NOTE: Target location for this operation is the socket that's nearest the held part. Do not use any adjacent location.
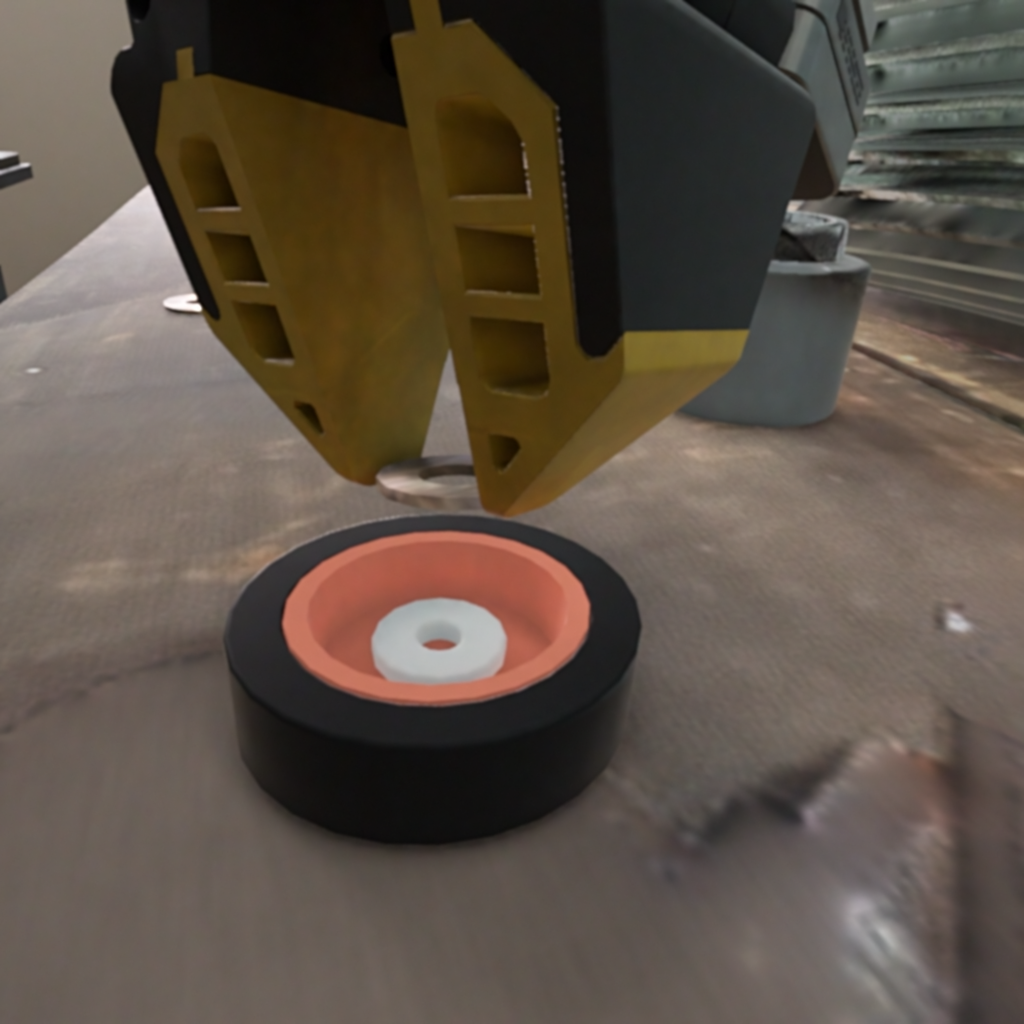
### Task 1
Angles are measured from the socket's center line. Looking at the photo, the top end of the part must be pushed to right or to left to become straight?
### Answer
right
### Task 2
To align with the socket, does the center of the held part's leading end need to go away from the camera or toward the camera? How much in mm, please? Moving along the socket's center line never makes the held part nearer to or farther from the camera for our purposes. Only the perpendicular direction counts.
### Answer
toward, 2 mm
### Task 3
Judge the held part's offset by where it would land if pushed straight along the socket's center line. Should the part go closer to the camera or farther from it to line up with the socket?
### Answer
Closer
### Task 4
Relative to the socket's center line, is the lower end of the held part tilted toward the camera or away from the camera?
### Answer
toward
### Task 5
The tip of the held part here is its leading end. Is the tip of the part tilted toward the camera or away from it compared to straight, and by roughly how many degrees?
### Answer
Toward the camera, 9.6°
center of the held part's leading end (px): (458, 486)
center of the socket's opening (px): (440, 602)
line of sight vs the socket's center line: 55.6°
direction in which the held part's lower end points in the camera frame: [-0.02, 0.95, 0.31]
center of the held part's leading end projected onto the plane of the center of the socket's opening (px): (454, 594)
